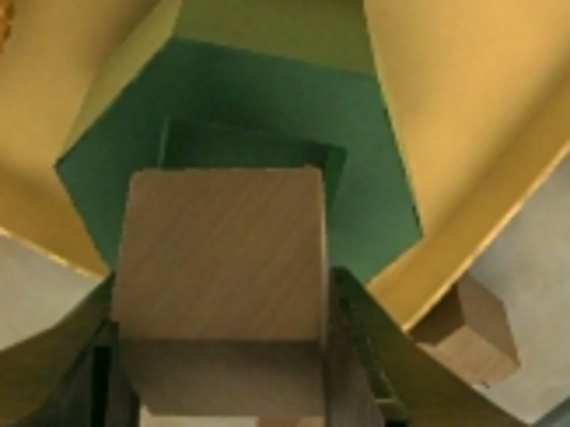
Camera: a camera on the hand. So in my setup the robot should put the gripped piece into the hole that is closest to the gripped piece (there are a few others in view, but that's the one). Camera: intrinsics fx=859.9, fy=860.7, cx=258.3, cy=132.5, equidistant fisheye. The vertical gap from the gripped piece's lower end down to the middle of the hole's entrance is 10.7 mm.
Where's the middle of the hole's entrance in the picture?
[240, 206]

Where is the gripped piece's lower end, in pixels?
[236, 220]

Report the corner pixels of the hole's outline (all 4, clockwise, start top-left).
[165, 112], [349, 148], [307, 287], [142, 257]

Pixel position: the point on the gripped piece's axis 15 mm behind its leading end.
[230, 299]

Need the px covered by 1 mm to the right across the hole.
5.6

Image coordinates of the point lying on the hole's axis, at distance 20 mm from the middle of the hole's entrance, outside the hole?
[233, 276]

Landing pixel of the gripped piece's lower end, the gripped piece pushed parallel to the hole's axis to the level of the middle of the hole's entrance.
[239, 185]

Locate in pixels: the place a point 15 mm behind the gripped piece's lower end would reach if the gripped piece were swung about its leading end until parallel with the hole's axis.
[230, 277]

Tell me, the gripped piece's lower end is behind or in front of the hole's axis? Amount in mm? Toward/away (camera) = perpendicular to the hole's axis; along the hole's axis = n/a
4.5 mm in front

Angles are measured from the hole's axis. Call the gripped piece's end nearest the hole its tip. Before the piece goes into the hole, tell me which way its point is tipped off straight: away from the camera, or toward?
Toward

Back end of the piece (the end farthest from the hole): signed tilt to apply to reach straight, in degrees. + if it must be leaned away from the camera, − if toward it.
-21°

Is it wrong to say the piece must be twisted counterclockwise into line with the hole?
Yes

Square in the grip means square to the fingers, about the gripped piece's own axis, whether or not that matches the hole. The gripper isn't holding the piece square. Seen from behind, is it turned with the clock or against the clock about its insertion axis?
It's turned against the clock.

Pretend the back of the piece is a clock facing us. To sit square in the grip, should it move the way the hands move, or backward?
It should move the way the hands move, 8°.
